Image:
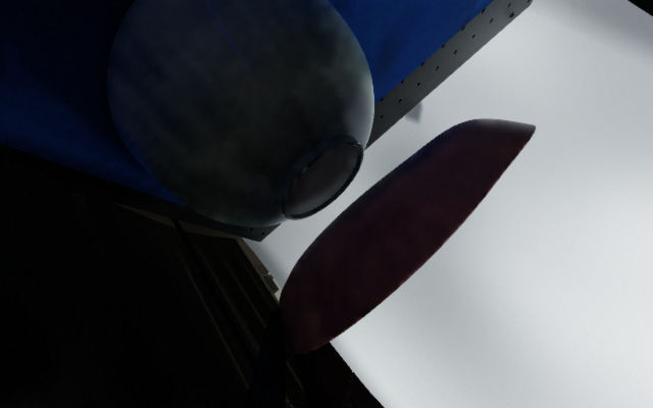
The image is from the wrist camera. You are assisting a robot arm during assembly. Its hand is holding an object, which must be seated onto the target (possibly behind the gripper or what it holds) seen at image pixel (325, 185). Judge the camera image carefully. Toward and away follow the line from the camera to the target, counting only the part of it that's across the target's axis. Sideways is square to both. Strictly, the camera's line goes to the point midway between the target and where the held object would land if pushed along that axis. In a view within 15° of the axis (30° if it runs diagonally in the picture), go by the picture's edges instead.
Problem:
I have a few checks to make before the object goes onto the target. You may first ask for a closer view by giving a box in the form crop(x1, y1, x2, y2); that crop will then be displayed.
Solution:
crop(210, 30, 500, 320)
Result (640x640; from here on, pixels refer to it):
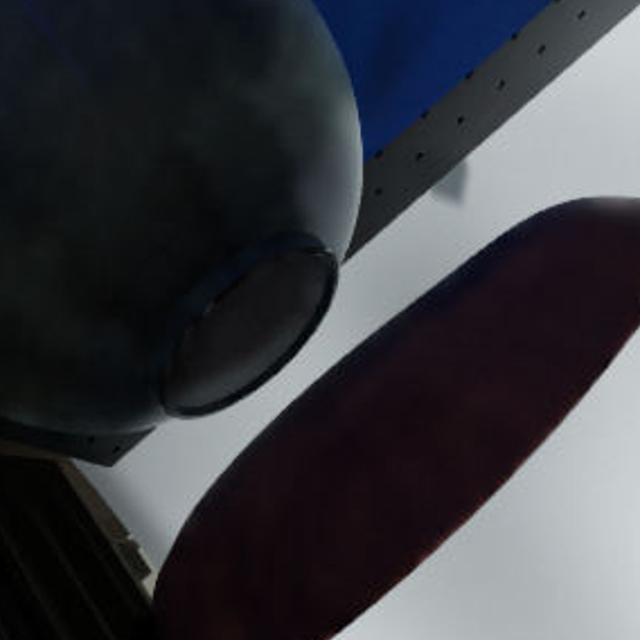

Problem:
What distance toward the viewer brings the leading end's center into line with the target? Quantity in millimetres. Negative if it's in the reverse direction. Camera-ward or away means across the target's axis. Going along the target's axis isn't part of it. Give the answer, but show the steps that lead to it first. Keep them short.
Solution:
Leading end at [331, 402], target at [255, 342]
Gap along the axis ≈ 23.4 mm
Pushed straight on, it lands at [269, 338]
Its miss has a component of 7.1 px away from the viewer
Scale that way ≈ 1.6 px/mm
Offset = 7.1 / 1.6 = 4.4 mm
Final answer: 4.4

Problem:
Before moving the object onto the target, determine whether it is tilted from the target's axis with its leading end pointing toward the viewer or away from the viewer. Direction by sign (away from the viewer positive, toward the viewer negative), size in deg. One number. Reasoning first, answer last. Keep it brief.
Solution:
If it were straight, the object would be seen about 76° from end-on
It's seen about 85° from end-on
Its rear end leans 85 - 76 = 9° away from the viewer, so its leading end points toward the viewer
Final answer: -9

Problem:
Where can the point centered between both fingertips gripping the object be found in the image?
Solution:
[169, 618]

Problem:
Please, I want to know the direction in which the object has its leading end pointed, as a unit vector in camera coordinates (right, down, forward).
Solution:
[-0.66, -0.72, 0.21]

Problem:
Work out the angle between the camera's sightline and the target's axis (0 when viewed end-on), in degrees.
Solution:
66°

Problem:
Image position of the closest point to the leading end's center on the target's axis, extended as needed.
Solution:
[317, 408]

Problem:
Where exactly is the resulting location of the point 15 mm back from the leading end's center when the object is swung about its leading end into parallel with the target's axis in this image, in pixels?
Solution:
[374, 447]
